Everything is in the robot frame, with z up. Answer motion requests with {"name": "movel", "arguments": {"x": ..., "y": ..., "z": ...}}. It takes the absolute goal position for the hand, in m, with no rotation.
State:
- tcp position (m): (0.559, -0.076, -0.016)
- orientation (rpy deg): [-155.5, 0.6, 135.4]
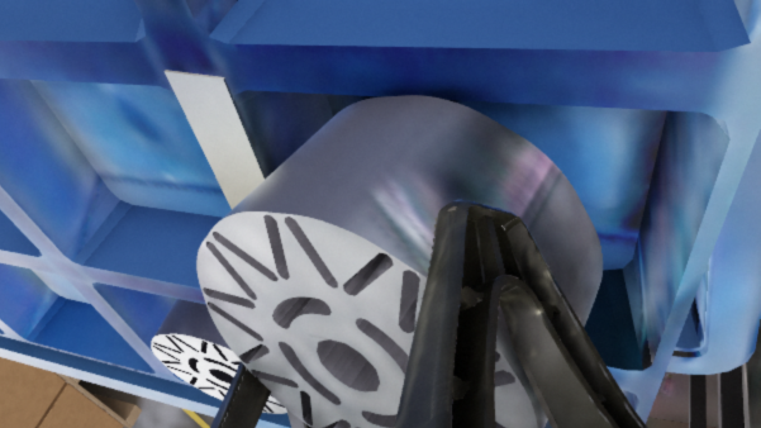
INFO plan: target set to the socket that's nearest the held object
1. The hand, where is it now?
(0.559, -0.076, -0.016)
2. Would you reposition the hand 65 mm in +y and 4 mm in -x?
{"name": "movel", "arguments": {"x": 0.555, "y": -0.011, "z": -0.016}}
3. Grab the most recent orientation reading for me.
[-155.5, 0.6, 135.4]
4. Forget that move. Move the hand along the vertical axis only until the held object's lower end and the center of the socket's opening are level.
{"name": "movel", "arguments": {"x": 0.559, "y": -0.076, "z": -0.029}}
